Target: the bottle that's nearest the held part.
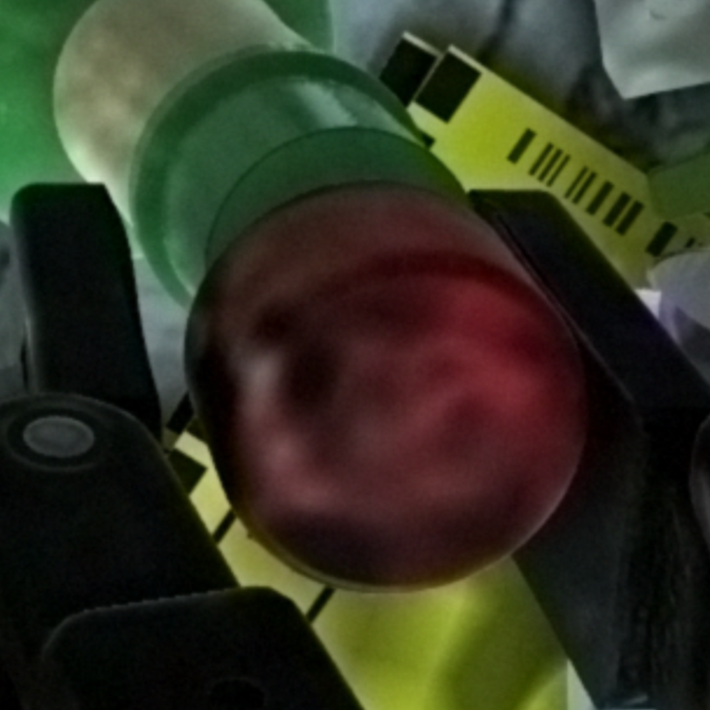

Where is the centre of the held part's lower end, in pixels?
(356, 342)
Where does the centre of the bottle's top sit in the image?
(346, 267)
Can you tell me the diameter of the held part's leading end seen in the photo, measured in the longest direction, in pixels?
353
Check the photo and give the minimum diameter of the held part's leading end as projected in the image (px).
313
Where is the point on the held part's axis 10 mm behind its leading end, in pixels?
(398, 414)
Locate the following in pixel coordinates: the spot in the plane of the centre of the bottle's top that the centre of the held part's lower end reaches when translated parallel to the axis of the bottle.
(316, 290)
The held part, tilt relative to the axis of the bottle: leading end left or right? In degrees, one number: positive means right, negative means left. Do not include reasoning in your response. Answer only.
-1
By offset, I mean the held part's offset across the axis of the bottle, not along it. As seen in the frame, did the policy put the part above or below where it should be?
Below
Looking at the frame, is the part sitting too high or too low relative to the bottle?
Too low
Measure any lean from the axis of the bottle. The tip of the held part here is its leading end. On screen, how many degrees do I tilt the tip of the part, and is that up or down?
8°, down
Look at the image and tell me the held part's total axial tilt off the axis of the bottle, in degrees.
8
